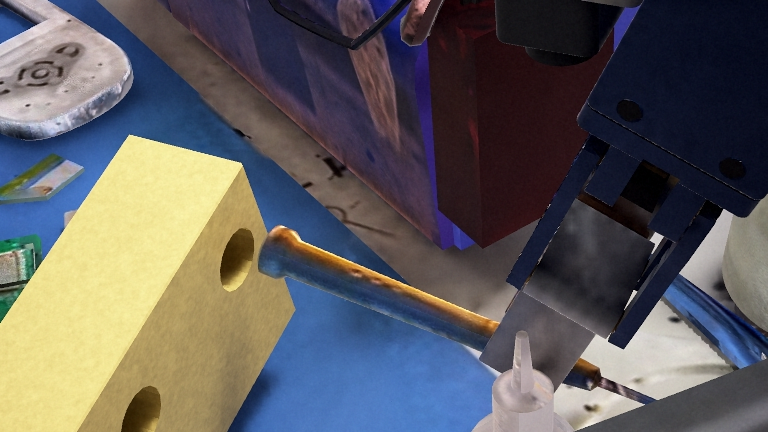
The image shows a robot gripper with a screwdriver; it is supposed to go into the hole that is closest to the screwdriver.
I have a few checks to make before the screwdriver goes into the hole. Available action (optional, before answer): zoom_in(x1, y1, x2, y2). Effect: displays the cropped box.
zoom_in(180, 60, 470, 350)
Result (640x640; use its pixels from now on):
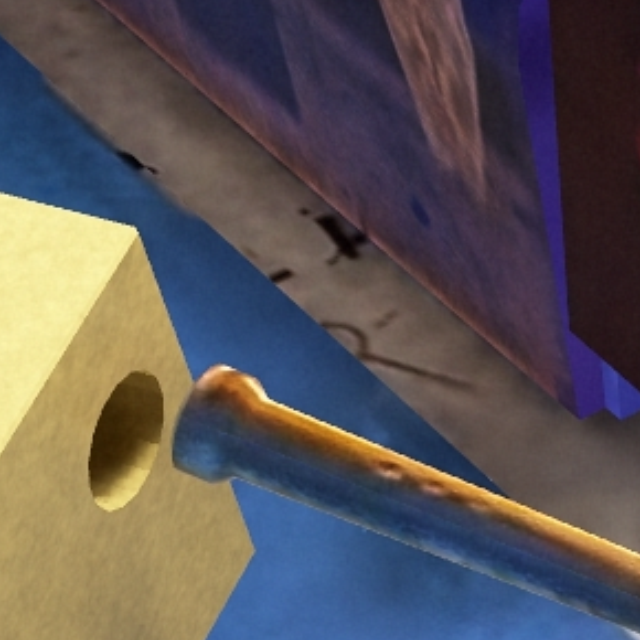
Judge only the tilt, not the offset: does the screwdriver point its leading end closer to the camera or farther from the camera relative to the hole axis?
Closer
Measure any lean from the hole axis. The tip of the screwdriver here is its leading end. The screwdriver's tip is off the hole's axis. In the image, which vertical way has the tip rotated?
Up
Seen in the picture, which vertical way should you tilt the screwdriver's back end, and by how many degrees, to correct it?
Up, 6°
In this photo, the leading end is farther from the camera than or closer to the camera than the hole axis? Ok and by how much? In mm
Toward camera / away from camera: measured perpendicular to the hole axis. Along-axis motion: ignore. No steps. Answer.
0 mm
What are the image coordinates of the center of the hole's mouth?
(126, 440)
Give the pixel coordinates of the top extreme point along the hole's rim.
(146, 369)
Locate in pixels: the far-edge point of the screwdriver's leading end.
(207, 417)
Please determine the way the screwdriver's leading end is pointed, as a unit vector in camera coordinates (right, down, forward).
[-0.91, -0.35, 0.24]
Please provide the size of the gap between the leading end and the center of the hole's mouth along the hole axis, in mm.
8 mm
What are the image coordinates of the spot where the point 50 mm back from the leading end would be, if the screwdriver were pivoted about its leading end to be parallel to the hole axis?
(539, 510)
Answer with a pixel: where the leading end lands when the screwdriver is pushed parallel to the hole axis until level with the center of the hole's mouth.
(139, 399)
